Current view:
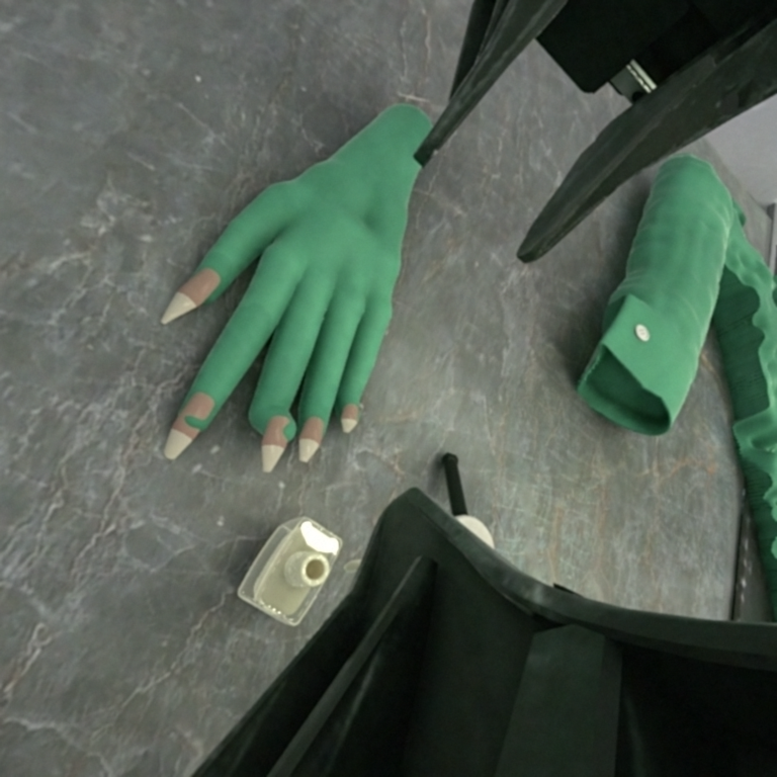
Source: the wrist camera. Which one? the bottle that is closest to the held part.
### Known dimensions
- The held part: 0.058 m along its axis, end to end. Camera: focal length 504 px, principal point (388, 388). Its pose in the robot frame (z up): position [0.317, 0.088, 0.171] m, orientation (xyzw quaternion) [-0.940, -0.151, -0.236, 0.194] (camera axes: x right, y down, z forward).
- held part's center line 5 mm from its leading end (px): (355, 565)
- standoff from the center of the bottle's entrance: 22.1 mm
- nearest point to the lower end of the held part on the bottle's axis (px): (342, 569)
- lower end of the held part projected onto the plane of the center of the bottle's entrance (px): (319, 567)
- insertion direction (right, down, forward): [-0.50, 0.29, 0.81]
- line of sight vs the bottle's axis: 22 degrees
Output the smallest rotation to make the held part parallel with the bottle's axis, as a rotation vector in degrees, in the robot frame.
[4, -2, 0]
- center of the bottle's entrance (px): (315, 569)
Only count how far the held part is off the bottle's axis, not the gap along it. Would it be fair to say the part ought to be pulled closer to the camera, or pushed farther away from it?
pulled
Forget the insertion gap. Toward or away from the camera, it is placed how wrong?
Too far away from the camera
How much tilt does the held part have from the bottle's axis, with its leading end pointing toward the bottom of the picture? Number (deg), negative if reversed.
3
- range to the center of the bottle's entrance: 18.8 cm
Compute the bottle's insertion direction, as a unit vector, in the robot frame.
[0.00, 0.00, -1.00]
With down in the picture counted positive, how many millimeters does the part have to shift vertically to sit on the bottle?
0.6 mm
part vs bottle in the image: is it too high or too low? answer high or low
high
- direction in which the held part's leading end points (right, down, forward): [-0.55, 0.34, 0.77]
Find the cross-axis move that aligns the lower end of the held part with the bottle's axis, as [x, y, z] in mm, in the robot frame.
[-1.6, -1.0, 0.0]
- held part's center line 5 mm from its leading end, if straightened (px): (354, 567)
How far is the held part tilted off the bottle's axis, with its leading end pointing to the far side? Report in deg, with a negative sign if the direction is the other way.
-3
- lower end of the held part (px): (347, 567)
